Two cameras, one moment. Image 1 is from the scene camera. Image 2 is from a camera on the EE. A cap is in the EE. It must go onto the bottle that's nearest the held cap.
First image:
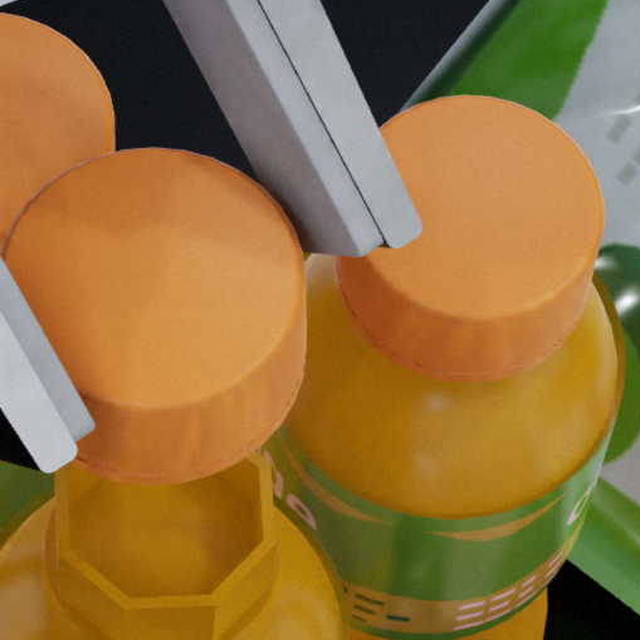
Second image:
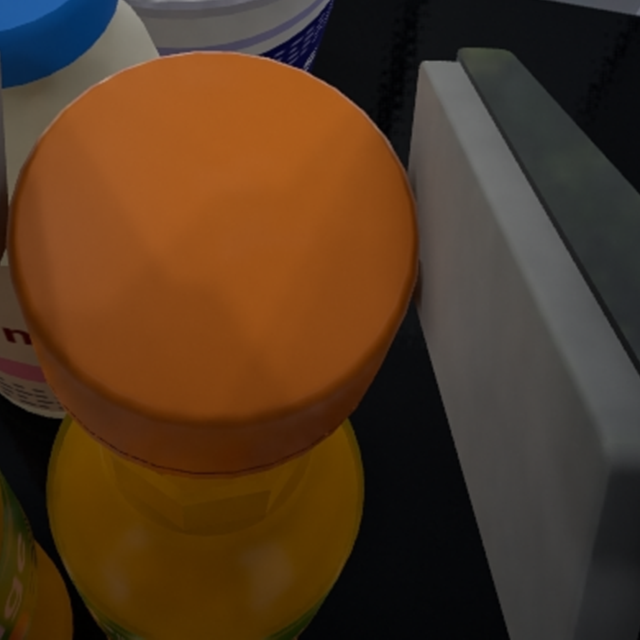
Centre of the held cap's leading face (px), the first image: (155, 353)
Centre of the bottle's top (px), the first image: (165, 507)
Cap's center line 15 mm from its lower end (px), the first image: (152, 285)
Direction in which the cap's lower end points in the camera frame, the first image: [-0.09, 0.49, 0.87]
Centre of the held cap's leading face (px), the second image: (210, 299)
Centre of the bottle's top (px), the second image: (208, 394)
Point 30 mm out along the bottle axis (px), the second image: (210, 293)
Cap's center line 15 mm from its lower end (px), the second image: (215, 232)
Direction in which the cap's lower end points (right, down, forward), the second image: [-0.06, 0.46, 0.89]
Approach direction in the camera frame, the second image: [-0.04, 0.51, 0.86]
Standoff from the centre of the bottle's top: 35.9 mm
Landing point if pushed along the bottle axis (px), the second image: (207, 419)
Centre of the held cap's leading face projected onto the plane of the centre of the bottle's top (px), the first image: (149, 487)
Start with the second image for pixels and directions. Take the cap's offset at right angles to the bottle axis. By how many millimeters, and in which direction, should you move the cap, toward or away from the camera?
3.2 mm away from the camera
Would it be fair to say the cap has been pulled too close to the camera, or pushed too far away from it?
pulled
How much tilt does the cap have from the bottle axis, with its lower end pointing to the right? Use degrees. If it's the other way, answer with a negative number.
-1
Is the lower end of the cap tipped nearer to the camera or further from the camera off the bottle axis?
Further
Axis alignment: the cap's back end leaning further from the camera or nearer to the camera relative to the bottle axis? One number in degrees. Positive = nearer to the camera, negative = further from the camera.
3
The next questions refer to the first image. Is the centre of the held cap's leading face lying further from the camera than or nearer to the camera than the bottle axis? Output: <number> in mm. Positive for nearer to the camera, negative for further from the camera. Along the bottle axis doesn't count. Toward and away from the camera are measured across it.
-2.4
